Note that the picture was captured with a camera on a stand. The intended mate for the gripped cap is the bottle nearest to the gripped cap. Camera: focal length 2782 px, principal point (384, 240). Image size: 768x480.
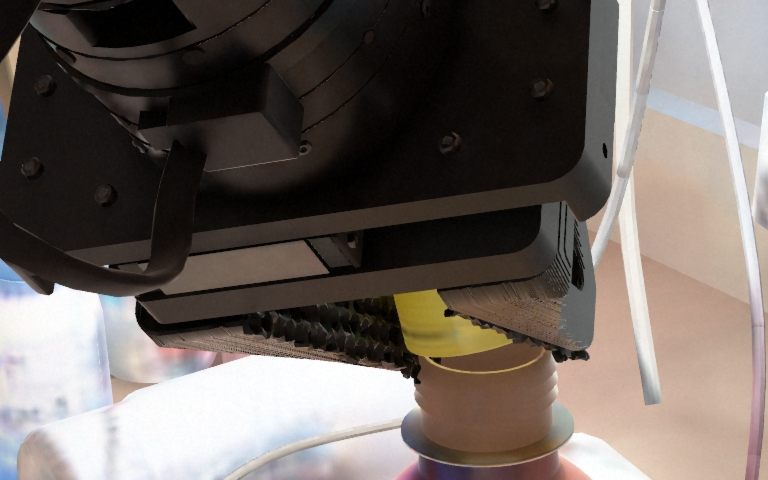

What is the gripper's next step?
Swing the gripped cap's tail end 12° right and 6° to the near side, pivoting on its lower end. Move the gripped cap 3.4 mm to the far side. Then push it straight on.
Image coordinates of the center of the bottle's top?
(484, 347)
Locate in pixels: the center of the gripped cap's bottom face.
(485, 325)
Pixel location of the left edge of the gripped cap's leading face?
(406, 345)
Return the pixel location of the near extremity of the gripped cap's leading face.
(485, 351)
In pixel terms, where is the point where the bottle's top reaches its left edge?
(417, 350)
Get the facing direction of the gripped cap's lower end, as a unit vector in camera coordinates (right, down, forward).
[0.26, 0.93, 0.25]
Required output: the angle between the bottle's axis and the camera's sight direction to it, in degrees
66°
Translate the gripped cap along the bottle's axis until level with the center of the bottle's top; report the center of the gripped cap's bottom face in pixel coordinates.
(487, 355)
